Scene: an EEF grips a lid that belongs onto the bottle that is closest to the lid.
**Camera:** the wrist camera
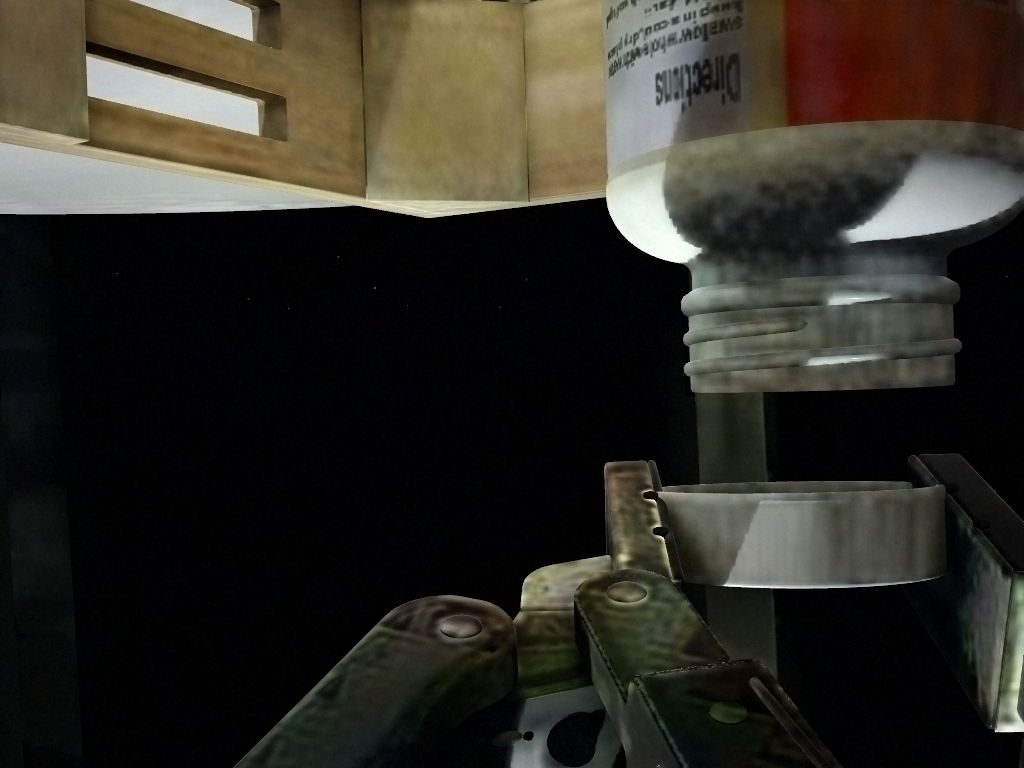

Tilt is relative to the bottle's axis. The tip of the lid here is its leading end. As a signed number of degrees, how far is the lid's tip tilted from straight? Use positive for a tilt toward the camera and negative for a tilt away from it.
-3°

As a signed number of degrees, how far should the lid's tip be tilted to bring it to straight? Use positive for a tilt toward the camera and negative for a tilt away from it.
+3°

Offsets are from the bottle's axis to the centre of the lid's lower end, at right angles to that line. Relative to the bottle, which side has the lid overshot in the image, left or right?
Left

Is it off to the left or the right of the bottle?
left
